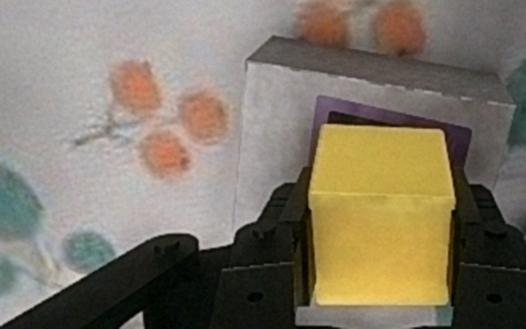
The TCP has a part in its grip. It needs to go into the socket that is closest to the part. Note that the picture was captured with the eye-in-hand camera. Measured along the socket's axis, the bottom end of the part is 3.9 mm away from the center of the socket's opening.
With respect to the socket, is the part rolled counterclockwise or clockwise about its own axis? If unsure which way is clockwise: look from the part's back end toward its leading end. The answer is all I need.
counterclockwise

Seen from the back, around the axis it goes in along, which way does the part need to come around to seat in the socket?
Clockwise

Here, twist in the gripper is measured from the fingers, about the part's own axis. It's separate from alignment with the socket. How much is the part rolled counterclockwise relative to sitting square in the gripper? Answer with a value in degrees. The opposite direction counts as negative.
+1.0

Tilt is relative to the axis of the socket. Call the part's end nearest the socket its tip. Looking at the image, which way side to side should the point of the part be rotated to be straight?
Right

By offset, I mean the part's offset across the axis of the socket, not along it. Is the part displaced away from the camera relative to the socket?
No

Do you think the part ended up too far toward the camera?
Yes

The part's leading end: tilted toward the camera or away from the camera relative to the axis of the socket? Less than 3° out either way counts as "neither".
toward

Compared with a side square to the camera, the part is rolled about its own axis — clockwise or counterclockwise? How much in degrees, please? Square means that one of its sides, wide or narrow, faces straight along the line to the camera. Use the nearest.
counterclockwise, 2.4°

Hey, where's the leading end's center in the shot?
(383, 177)

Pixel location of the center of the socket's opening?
(383, 182)

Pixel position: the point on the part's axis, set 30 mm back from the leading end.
(381, 243)

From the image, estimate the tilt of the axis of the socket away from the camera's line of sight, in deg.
28.5°

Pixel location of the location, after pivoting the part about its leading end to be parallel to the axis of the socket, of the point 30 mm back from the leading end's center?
(379, 233)
